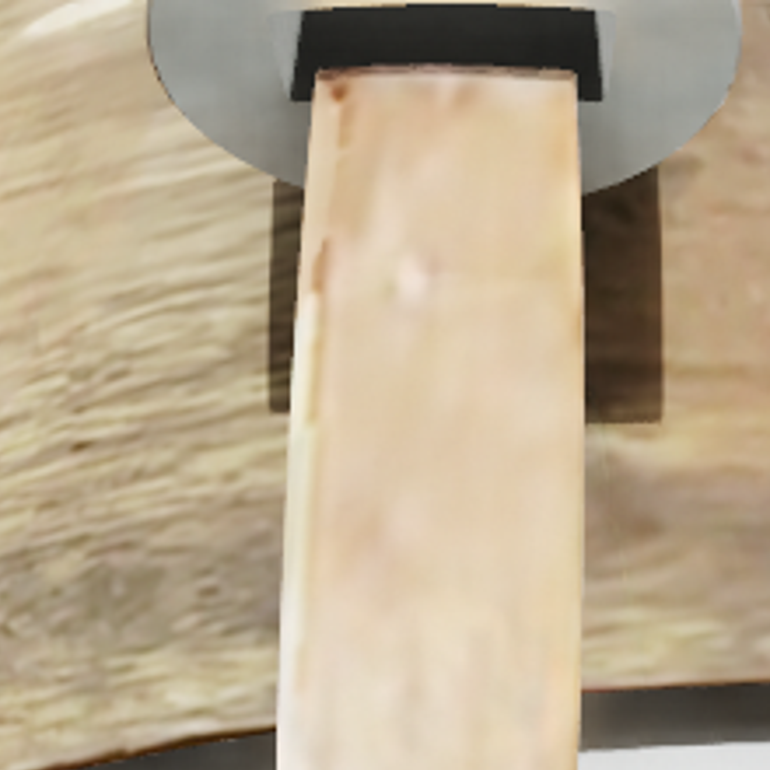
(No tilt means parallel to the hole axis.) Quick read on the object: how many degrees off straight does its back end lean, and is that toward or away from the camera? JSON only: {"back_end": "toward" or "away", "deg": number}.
{"back_end": "away", "deg": 5.8}
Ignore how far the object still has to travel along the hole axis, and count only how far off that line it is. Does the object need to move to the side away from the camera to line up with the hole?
No
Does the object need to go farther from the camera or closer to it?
Closer to the camera, by 3.6 mm.
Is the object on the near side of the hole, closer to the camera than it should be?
No
